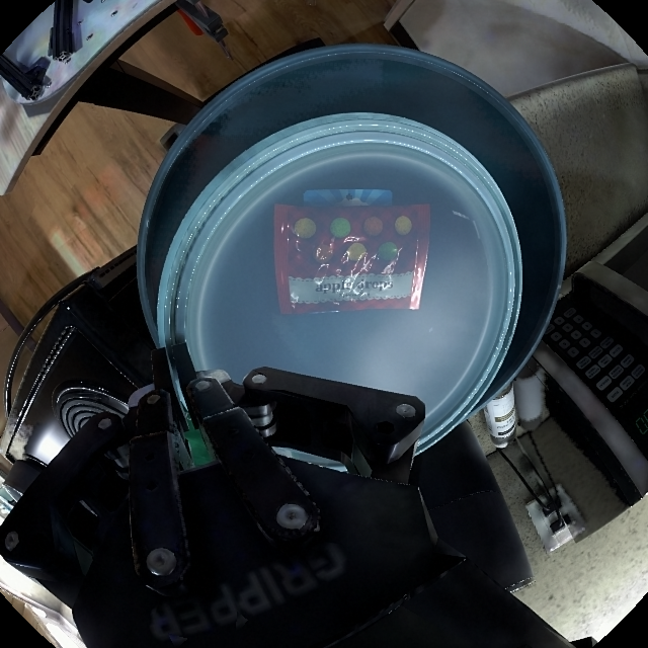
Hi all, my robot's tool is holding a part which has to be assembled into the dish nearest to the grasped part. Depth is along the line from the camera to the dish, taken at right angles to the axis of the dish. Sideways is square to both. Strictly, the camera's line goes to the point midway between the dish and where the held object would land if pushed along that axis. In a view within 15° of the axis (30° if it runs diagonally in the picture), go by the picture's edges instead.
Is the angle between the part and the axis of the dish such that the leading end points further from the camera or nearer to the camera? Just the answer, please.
further
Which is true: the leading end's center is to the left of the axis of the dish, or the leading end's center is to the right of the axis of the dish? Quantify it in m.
left, 0.0163 m
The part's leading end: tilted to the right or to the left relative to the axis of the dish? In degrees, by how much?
left, 12 deg
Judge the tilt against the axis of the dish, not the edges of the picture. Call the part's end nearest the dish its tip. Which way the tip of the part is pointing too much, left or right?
It points too much to the left.
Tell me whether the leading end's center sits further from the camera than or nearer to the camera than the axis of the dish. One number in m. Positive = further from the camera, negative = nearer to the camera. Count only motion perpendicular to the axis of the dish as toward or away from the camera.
0.0035
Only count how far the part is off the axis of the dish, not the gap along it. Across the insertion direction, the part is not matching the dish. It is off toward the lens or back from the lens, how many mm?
Back from the lens, 3.5 mm.
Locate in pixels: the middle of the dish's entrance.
(386, 306)
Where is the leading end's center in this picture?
(370, 338)
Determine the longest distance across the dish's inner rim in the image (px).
418 px
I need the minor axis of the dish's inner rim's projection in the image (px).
387 px
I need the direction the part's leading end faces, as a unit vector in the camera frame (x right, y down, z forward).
[-0.23, -0.37, 0.90]
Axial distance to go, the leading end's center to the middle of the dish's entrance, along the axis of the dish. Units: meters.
0.0176 m
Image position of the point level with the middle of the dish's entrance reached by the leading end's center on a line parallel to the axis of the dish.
(364, 322)
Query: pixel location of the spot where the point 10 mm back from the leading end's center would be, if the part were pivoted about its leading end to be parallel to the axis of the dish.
(374, 349)
